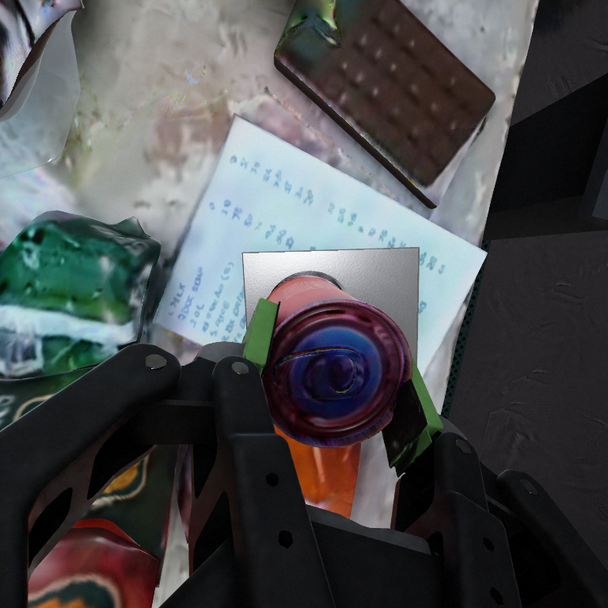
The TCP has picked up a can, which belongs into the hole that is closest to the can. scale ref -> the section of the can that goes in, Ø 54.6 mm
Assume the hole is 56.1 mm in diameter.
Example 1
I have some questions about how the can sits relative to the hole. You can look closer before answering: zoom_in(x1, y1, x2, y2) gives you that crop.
zoom_in(230, 220, 410, 400)
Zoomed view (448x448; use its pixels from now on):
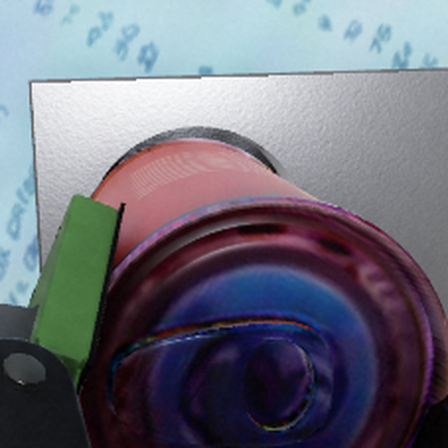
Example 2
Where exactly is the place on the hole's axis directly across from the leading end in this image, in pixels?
(200, 242)
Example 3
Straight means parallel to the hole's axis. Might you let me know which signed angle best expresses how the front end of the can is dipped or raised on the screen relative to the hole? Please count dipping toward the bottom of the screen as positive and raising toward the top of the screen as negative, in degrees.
-2°
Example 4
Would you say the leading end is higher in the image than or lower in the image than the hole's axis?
lower
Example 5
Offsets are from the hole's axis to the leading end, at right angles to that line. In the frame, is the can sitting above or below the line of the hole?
Below
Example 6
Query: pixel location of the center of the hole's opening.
(197, 238)
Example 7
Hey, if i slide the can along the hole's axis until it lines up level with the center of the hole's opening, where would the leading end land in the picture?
(187, 245)
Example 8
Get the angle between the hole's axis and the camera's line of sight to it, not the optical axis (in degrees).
12°
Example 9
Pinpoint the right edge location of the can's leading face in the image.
(299, 247)
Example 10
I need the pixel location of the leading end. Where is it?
(189, 249)
